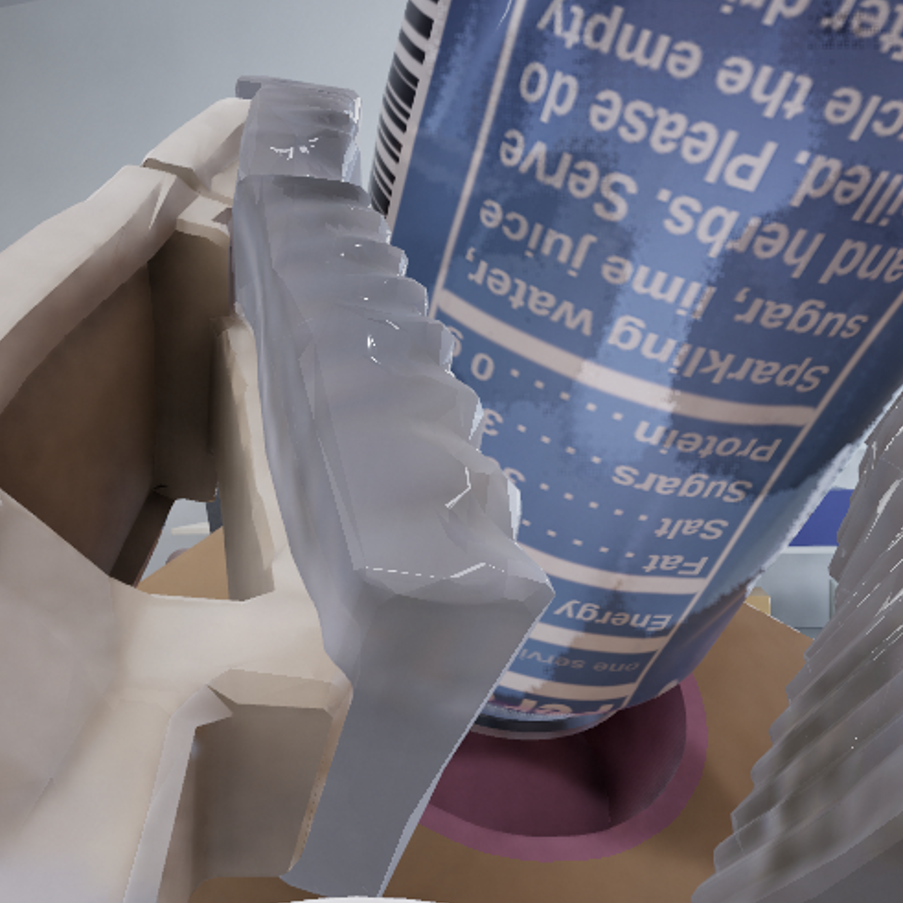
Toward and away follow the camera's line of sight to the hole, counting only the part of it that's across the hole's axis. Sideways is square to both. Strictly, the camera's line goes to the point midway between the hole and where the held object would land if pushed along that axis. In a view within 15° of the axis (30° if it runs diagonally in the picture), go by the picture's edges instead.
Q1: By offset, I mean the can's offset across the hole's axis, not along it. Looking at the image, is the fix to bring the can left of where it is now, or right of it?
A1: The fix is to bring it right.
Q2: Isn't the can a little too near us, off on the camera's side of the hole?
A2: Yes
